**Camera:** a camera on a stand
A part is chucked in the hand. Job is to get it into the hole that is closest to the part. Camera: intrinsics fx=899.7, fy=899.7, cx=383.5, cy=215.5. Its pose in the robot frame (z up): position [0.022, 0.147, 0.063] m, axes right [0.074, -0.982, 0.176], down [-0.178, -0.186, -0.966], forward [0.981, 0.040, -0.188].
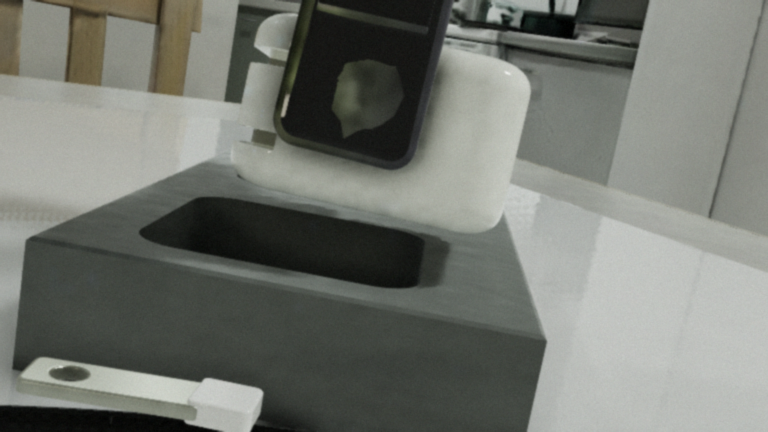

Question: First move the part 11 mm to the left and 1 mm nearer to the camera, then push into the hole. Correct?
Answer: Not yet. Tilt the part's tail end 3.0° to the left and 6.7° nearer to the camera, pivoting on its bottom. Then make that move, and slide it straight in.
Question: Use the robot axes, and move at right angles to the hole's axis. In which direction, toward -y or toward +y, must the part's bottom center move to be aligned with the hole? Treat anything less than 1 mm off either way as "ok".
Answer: +y
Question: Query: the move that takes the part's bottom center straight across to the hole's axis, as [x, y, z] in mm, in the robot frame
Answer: [-2.4, 11.0, 0.0]
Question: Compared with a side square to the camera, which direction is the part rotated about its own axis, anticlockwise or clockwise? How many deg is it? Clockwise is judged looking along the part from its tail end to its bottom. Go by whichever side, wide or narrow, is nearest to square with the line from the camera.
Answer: clockwise, 2.2°
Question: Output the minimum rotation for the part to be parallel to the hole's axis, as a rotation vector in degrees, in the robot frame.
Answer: [-2, -7, 0]
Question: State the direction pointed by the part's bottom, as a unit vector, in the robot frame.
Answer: [-0.12, 0.04, -0.99]
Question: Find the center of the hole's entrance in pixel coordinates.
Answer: [296, 236]
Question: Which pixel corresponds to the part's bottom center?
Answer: [364, 205]
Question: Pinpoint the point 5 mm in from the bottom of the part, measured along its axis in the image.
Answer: [371, 178]
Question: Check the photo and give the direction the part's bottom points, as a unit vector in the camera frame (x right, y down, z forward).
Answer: [-0.22, 0.97, 0.07]
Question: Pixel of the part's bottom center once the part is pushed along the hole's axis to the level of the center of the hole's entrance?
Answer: [357, 245]
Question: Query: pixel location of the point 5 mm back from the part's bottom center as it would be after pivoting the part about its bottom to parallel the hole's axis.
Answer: [369, 178]
